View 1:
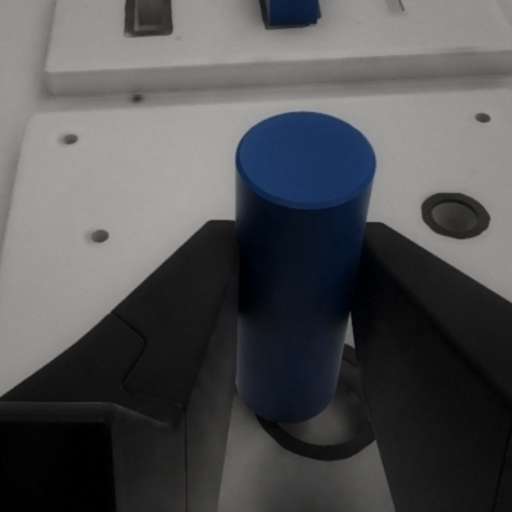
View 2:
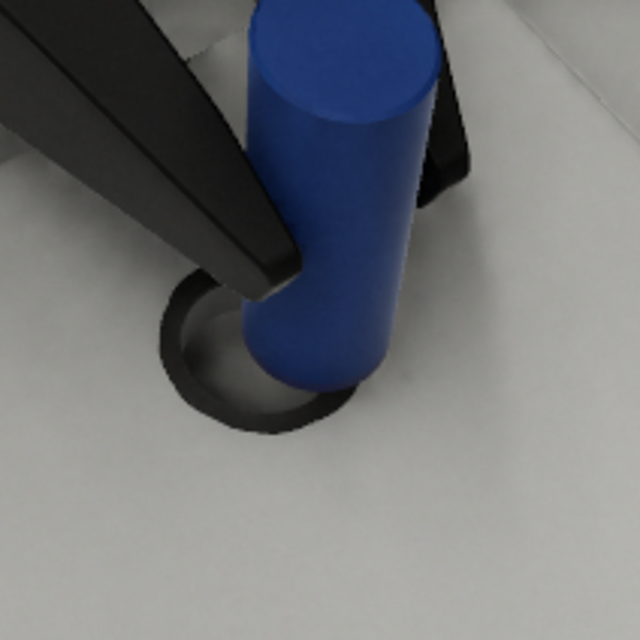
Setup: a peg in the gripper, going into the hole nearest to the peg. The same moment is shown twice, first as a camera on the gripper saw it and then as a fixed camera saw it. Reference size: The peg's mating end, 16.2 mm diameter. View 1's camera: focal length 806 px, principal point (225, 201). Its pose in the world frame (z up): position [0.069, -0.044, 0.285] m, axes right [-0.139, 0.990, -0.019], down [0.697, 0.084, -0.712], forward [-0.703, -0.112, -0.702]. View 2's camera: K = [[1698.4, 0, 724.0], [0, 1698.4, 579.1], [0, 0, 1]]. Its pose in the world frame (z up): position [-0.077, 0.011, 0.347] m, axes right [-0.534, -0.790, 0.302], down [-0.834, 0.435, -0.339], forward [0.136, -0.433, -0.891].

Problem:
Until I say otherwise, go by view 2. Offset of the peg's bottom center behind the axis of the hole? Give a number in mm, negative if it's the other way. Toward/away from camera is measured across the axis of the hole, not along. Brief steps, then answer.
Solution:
View 2: bottom at (316, 329), hole at (261, 343)
View 1: bottom at (285, 378), hole at (321, 395)
Let g be the gap along the axis, d the offset away from view 2's camera, and s the offset to the right in view 2
s ≈ 5.6 mm
In view 2 it looks 2.4 mm out along the axis: 0.46 g + 0.89 d - 0.03 s = 2.4
In view 1 it looks 1.9 mm out along the axis: 0.53 g - 0.7 d + 0.47 s = 1.9
Solving: g = 1.4 mm, d = 2.1 mm
Answer: 2.1

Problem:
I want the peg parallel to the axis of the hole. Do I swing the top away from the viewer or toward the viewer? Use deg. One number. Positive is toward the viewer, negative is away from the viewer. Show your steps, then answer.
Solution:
If it were straight, the peg would be seen about 28° from end-on
It's seen about 30° from end-on
Its top leans 30 - 28 = 2° away from the viewer, so its bottom points toward the viewer
Answer: 2

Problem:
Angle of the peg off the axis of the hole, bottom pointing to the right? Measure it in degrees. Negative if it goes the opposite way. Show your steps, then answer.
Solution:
Bottom at (316, 329)
30 mm back along its center line: (333, 172)
If it were straight, that would be at (344, 181)
The difference has a component of 11.9 px to the left
At about 10.85 px/mm, that's 11.9 / 10.85 = 1.1 mm
Its top leans asin(1.1 / 30) = 2° that way, so its bottom points to the right
Answer: 2

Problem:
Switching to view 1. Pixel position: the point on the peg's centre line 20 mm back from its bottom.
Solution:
(291, 305)

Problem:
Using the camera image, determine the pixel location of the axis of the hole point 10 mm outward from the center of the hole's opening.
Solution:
(325, 359)

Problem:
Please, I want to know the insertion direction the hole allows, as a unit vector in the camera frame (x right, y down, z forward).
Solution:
[0.02, 0.71, 0.70]

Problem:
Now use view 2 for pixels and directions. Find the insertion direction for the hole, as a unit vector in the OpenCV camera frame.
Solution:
[-0.30, 0.34, 0.89]

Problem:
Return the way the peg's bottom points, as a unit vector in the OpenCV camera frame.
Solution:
[-0.27, 0.37, 0.89]

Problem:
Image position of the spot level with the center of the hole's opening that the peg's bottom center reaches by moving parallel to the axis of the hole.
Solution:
(315, 335)

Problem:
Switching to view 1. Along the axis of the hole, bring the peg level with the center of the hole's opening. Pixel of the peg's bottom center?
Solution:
(285, 383)

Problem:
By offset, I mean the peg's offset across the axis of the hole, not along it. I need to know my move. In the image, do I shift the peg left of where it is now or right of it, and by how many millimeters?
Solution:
Right of it, 5.8 mm

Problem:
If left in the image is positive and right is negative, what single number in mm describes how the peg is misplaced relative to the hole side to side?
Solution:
+5.8 mm

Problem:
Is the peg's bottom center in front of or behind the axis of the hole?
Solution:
behind

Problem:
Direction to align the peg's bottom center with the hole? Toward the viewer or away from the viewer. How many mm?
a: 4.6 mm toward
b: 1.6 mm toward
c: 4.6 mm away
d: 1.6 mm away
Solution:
b
